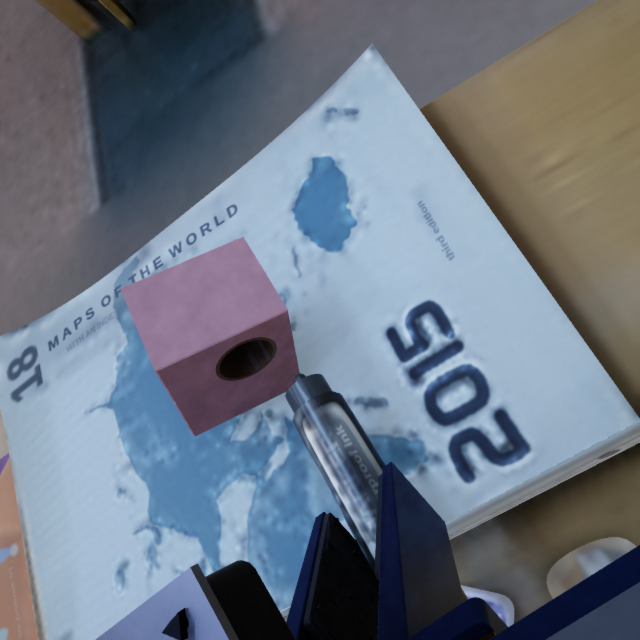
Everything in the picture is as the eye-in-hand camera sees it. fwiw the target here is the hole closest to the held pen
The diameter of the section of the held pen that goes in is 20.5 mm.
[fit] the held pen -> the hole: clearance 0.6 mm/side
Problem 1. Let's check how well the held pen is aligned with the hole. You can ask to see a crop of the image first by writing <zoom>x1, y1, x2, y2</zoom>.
<zoom>150, 270, 420, 540</zoom>
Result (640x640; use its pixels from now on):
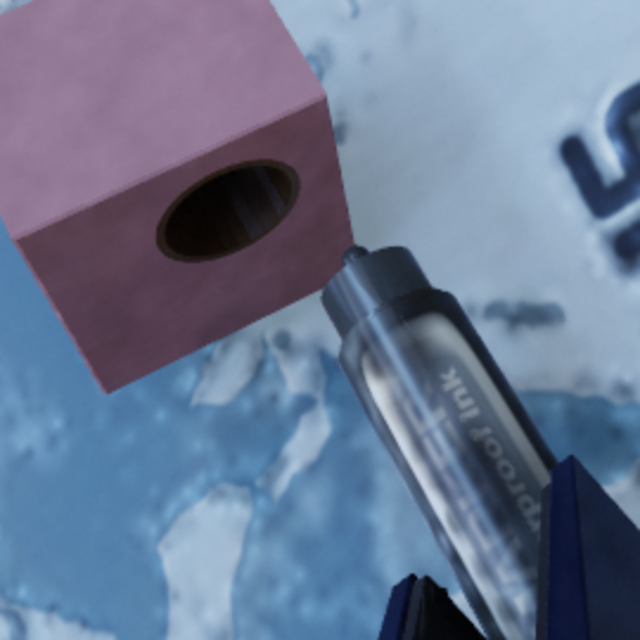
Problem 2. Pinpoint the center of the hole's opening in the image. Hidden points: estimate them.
(229, 212)
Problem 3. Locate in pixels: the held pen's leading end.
(349, 248)
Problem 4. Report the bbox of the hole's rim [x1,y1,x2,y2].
[164, 166, 291, 256]
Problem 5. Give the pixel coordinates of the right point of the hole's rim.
(289, 178)
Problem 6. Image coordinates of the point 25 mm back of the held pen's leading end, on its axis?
(426, 380)
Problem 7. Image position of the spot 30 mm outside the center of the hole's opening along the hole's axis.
(310, 366)
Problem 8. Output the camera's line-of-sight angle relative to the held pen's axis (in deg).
65
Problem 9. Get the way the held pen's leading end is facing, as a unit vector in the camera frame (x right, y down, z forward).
[-0.47, -0.74, 0.48]
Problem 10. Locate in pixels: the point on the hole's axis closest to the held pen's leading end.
(264, 279)
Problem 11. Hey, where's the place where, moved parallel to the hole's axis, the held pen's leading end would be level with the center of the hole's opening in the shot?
(312, 183)
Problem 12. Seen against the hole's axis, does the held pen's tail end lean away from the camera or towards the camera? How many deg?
2° away
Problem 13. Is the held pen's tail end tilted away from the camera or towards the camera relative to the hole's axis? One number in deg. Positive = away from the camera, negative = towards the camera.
2
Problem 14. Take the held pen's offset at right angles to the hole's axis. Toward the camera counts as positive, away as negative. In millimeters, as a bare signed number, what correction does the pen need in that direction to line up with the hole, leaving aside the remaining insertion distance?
4.5
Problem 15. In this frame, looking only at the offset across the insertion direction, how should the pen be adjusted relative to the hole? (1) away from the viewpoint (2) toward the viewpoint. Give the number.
2
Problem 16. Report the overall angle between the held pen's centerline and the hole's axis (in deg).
3
